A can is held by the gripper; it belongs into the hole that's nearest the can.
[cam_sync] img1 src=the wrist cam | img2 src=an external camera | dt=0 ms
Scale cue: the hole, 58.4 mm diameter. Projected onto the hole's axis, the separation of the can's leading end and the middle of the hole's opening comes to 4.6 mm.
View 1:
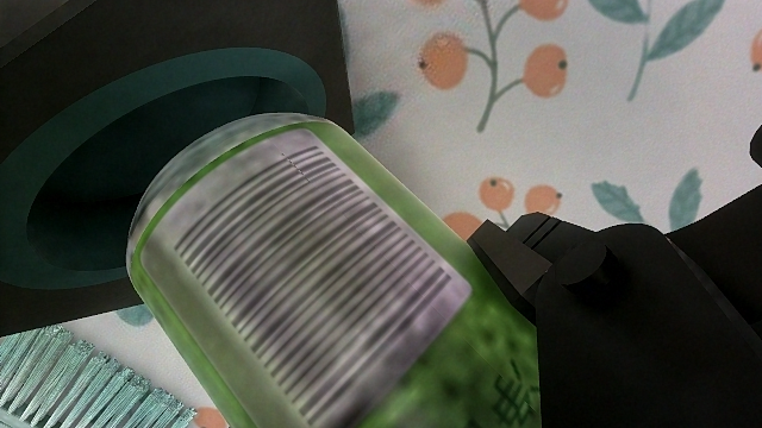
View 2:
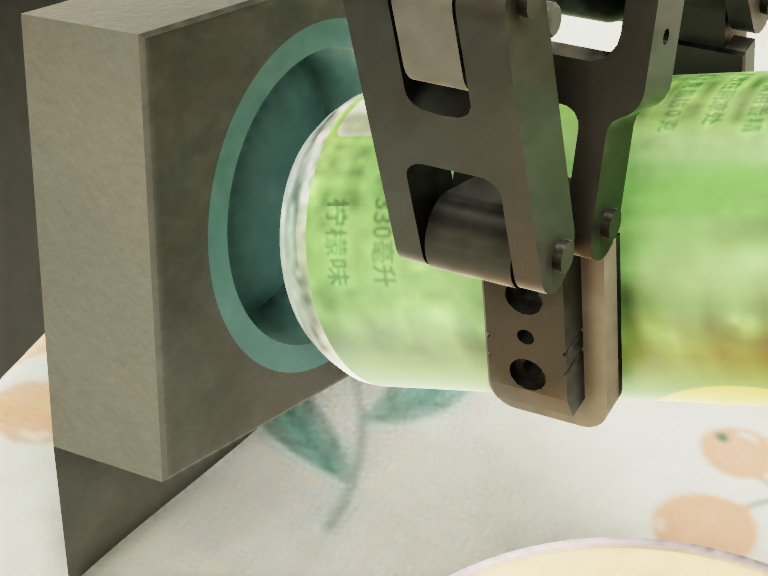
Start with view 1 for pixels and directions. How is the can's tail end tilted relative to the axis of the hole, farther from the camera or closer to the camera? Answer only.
closer

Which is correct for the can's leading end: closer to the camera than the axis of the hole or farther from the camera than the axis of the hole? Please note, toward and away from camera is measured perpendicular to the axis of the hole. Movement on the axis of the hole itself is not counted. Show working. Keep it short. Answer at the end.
View 1: leading end at [245, 194], hole at [206, 183]
View 2: leading end at [352, 237], hole at [322, 197]
Let g be the gap along the axis, d the offset away from view 1's camera, and s the offset to the right in view 1
s ≈ 5.0 mm
In view 1 it looks 7.3 mm out along the axis: 0.9 g + 0.44 d - 0.02 s = 7.3
In view 2 it looks 6.3 mm across the axis (down is positive): 0.98 d - 0.18 s = 6.3
Solving: g = 4.6 mm, d = 7.3 mm
Answer: farther
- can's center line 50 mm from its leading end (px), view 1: [383, 350]
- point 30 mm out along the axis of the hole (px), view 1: [292, 284]
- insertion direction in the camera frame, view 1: [-0.66, -0.75, 0.07]
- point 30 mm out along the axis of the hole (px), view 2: [452, 226]
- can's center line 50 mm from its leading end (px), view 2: [579, 238]
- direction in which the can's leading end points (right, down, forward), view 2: [-0.83, -0.02, 0.56]
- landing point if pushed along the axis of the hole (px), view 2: [333, 233]
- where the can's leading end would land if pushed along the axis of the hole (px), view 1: [233, 181]

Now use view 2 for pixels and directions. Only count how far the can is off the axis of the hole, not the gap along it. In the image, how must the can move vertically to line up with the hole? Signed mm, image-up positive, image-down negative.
+6.3 mm

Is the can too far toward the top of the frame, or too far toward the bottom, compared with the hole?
Too far toward the bottom
